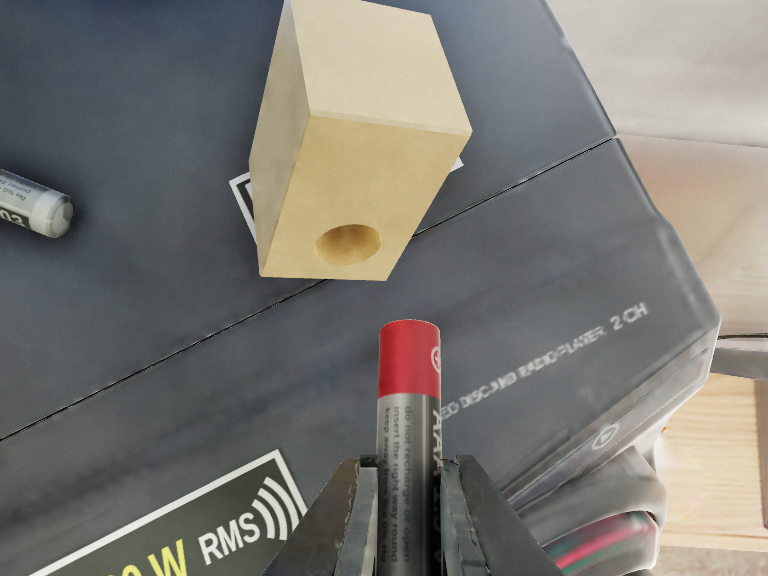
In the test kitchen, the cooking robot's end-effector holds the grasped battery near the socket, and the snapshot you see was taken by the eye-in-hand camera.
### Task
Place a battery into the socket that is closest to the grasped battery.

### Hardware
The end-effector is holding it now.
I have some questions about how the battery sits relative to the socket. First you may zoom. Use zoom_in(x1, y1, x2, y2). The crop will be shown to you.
zoom_in(190, 156, 610, 576)
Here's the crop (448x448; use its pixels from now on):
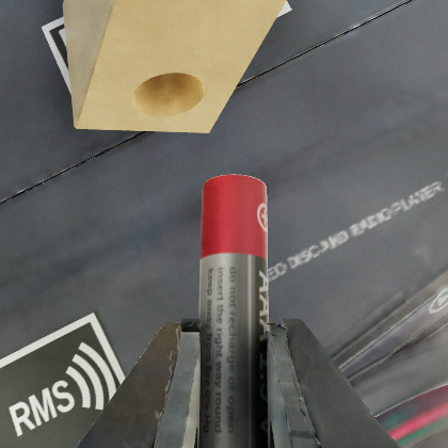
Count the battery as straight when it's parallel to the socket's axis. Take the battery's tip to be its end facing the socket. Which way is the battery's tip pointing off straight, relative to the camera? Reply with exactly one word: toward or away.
toward
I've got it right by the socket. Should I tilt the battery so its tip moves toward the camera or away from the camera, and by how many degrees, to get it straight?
Tip away from the camera, 5°
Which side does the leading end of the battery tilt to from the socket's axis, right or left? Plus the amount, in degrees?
Right, 13 deg
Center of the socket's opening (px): [168, 95]
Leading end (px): [234, 177]
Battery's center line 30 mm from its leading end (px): [232, 374]
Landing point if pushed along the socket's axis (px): [212, 86]
